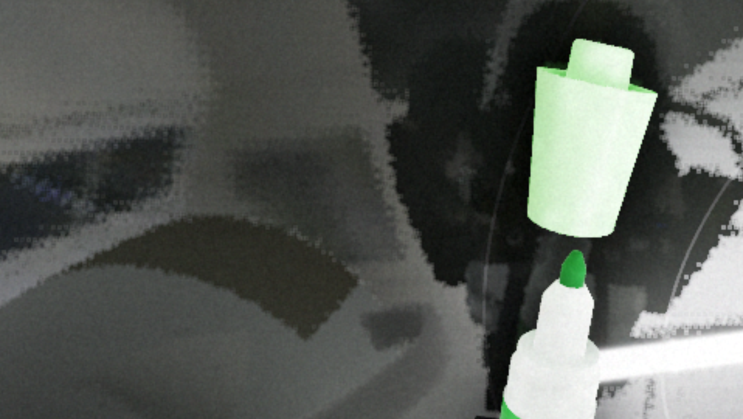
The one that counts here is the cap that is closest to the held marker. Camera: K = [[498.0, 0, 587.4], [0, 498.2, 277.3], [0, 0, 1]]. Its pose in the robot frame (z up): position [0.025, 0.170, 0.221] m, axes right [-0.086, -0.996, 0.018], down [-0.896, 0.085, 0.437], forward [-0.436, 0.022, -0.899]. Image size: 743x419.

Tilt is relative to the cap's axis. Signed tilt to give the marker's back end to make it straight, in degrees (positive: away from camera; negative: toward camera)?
+4°
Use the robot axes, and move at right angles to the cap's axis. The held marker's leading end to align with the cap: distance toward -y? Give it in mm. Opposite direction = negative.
-2
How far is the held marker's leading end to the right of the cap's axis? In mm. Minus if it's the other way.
2
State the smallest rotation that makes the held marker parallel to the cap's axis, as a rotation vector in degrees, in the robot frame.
[-1, -4, -1]
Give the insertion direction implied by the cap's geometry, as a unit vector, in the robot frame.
[0.96, -0.28, 0.00]
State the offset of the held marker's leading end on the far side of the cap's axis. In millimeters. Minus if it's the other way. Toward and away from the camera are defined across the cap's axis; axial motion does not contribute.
-4
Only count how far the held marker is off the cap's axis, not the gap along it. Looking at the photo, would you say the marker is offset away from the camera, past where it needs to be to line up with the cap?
No
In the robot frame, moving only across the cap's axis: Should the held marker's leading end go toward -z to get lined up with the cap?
yes
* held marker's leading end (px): [577, 251]
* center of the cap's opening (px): [570, 219]
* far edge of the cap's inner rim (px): [573, 208]
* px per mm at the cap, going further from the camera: 1.9
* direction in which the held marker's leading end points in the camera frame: [0.18, -0.91, -0.36]
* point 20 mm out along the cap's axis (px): [552, 317]
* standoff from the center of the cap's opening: 4 mm
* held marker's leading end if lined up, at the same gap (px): [566, 240]
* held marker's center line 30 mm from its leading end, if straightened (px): [548, 389]
